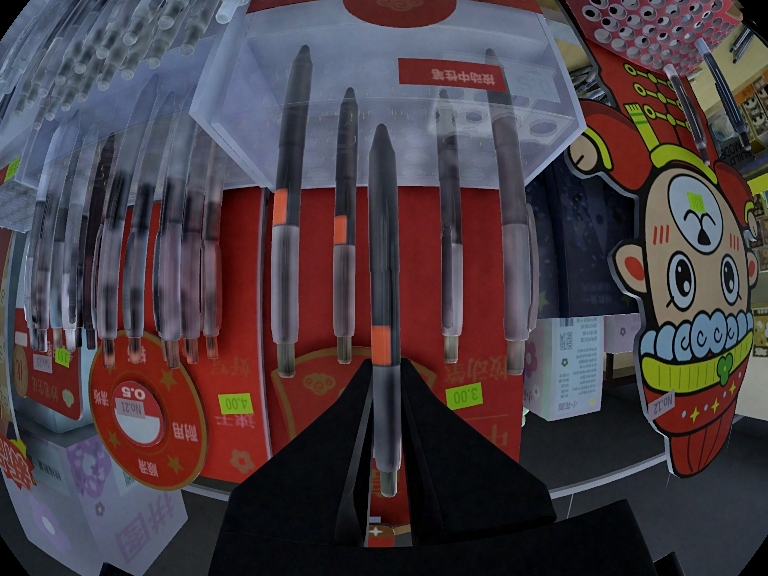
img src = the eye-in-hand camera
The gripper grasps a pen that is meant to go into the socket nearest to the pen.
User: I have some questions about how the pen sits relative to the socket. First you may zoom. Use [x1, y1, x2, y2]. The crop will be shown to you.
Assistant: [300, 100, 430, 230]
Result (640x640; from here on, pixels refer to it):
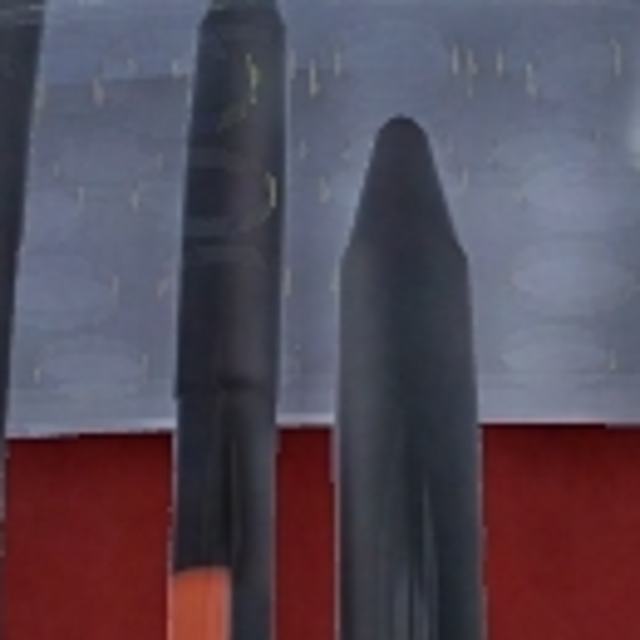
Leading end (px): (400, 123)
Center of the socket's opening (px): (392, 85)
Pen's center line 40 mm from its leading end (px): (410, 595)
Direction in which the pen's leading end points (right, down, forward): [-0.02, -1.00, 0.05]
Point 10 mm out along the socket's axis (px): (393, 186)
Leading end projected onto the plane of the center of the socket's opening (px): (400, 101)
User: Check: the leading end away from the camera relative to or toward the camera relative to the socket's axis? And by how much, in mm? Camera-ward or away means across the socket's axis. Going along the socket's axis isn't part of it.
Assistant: Away, 2.2 mm
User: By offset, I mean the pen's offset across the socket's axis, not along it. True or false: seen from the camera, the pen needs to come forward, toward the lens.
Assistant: True
